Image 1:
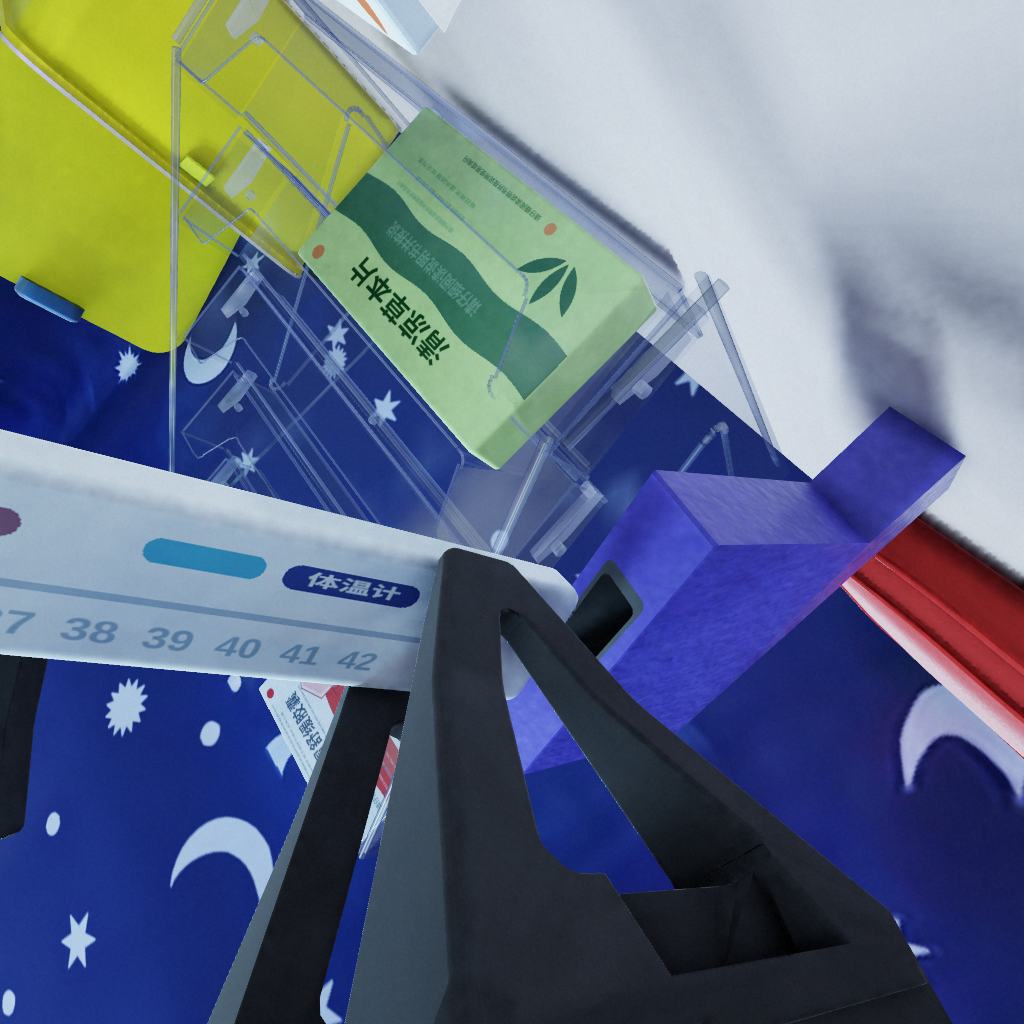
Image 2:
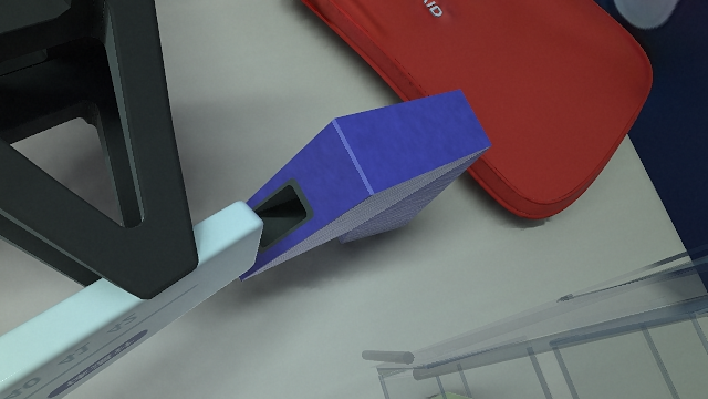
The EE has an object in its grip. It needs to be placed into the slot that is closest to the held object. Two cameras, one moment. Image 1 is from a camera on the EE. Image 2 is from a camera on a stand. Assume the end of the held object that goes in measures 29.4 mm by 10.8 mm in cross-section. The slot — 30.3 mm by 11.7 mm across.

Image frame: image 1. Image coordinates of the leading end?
(542, 637)
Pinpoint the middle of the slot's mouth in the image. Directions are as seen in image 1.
(584, 635)
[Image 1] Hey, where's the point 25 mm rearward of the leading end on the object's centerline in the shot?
(443, 620)
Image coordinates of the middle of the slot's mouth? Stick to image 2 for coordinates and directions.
(274, 216)
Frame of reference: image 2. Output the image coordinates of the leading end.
(250, 231)
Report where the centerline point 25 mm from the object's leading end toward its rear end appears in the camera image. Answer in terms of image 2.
(171, 281)
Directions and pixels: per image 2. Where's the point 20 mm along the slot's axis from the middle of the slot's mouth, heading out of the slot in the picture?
(216, 238)
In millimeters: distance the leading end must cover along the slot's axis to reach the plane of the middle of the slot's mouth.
10 mm
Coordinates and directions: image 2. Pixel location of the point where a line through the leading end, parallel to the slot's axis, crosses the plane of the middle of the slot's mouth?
(279, 220)
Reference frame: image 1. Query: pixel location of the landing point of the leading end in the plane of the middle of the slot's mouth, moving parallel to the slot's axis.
(578, 632)
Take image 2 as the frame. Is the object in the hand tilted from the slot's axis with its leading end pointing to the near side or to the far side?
Near side
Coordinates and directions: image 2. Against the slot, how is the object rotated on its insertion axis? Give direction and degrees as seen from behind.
Anticlockwise 16°
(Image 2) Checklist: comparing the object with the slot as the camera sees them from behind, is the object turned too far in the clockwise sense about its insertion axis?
No
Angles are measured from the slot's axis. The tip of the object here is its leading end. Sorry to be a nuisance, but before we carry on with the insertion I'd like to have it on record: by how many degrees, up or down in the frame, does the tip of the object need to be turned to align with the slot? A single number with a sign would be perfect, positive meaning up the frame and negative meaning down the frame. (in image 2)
-10°
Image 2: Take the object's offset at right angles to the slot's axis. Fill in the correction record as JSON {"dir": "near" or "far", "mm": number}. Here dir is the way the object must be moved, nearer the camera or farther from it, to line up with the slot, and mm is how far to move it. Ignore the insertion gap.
{"dir": "far", "mm": 1}
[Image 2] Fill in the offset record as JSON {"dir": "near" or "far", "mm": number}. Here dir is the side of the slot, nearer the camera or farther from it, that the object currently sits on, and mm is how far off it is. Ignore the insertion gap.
{"dir": "near", "mm": 1}
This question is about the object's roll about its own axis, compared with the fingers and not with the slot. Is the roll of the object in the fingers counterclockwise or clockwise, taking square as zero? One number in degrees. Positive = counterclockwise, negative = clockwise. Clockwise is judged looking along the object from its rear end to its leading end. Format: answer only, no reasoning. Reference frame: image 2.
19
